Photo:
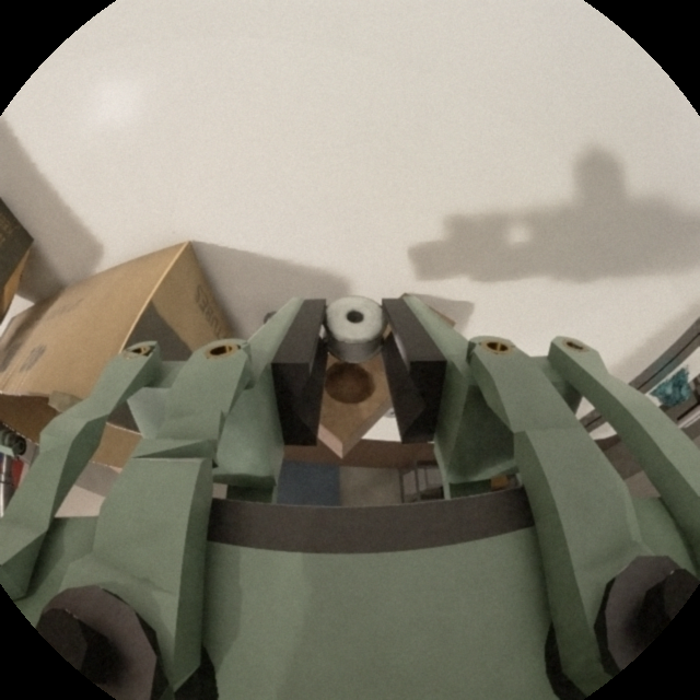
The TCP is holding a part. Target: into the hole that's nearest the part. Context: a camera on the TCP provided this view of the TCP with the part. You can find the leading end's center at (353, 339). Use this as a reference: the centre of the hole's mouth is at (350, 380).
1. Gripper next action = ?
Move the part 2.9 mm away from the viewer. Then guide it straight in.
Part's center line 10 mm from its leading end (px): (354, 319)
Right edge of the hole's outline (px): (376, 382)
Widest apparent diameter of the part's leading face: 61 px
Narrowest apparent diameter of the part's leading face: 47 px
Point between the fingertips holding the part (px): (354, 328)
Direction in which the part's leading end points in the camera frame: [-0.03, 0.61, 0.79]
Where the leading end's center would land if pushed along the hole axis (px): (350, 385)
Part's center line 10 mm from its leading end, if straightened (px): (354, 319)
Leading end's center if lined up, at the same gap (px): (352, 333)
